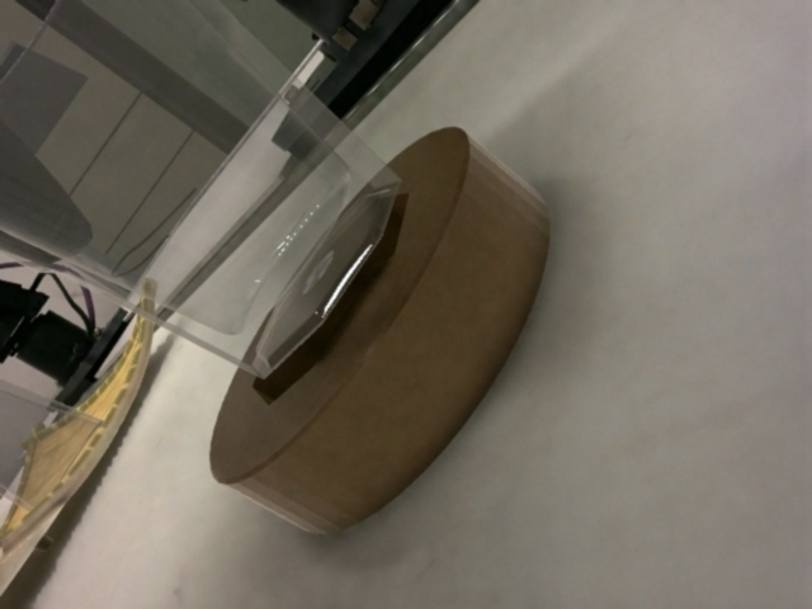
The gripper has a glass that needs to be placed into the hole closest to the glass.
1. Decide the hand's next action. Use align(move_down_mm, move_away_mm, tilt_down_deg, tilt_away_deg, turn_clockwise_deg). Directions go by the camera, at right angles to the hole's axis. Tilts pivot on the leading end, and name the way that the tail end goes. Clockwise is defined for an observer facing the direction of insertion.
align(2.4, 2.4, 1, -2, 0)
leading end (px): (323, 276)
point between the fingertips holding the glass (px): (112, 144)
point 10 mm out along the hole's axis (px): (287, 266)
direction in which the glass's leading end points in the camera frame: [0.77, 0.56, 0.30]
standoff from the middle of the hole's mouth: 3.3 mm
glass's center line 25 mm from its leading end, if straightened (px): (217, 202)
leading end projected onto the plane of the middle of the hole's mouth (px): (336, 285)
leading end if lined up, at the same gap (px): (314, 284)
